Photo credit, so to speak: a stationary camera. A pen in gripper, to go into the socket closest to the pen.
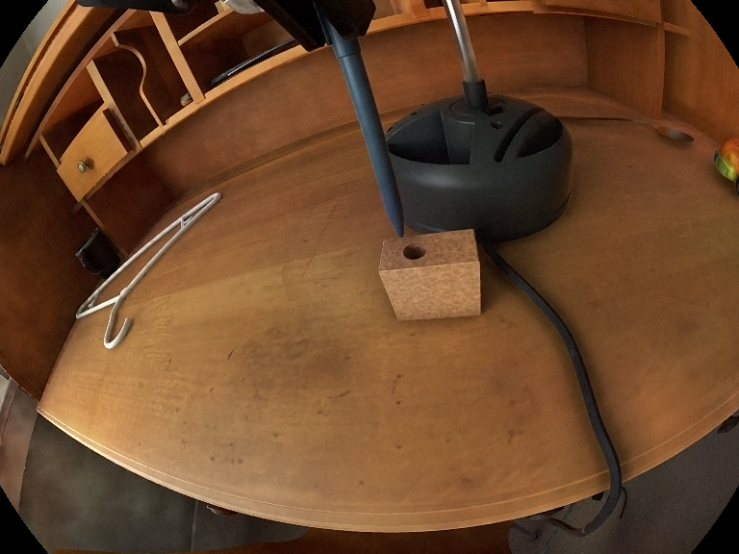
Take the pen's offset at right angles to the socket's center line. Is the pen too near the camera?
No

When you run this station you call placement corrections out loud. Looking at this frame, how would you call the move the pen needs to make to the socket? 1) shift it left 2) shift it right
2

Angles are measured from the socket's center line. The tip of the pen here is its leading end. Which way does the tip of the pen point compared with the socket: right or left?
Left

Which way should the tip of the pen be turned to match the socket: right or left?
Right

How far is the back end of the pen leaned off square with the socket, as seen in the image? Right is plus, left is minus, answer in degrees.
2°
